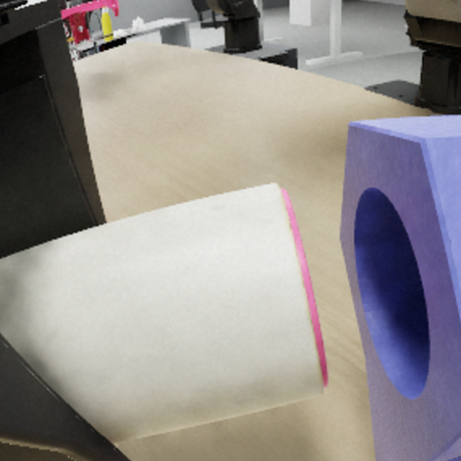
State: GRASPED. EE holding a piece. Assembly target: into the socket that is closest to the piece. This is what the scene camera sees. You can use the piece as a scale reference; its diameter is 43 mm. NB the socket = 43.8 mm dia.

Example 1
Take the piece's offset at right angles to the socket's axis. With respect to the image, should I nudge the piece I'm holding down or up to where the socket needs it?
down
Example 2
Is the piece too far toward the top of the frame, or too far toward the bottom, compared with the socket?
Too far toward the top
